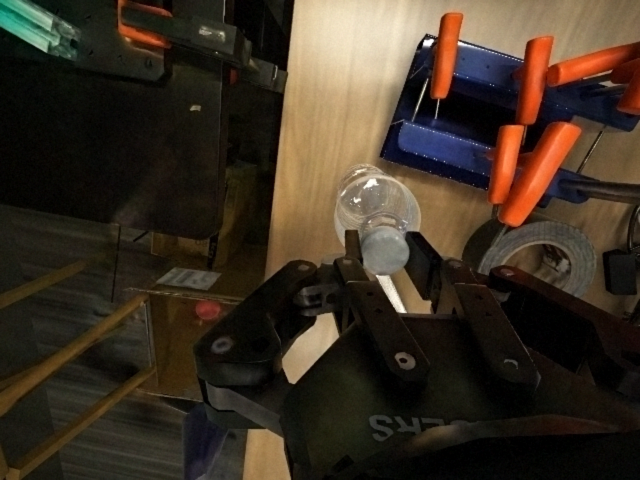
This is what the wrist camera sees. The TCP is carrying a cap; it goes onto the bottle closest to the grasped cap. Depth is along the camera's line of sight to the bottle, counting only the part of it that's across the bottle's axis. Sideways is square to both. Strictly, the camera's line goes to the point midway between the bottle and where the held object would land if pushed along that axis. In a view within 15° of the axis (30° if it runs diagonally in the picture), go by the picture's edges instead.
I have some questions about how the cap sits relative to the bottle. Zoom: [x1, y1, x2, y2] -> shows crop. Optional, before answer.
[300, 220, 400, 320]
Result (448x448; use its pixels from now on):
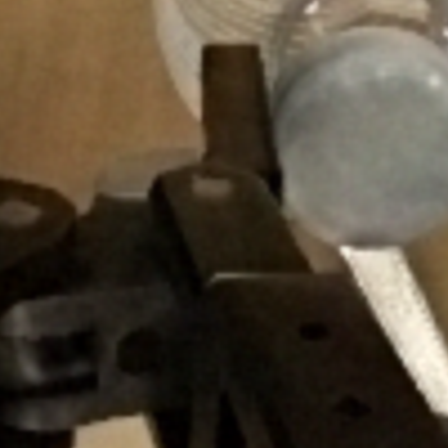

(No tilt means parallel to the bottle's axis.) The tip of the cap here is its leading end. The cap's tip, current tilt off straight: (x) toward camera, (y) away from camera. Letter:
x

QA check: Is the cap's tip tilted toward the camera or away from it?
The tip is tilted 11° toward the camera.

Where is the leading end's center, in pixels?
[364, 120]

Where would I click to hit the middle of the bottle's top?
[381, 77]

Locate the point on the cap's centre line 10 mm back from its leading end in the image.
[378, 163]

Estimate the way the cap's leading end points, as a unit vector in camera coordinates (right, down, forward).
[0.02, -0.50, 0.87]

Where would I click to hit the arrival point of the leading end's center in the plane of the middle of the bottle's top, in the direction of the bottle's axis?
[354, 88]

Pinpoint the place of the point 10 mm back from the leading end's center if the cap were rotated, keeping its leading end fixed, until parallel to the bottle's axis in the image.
[374, 149]
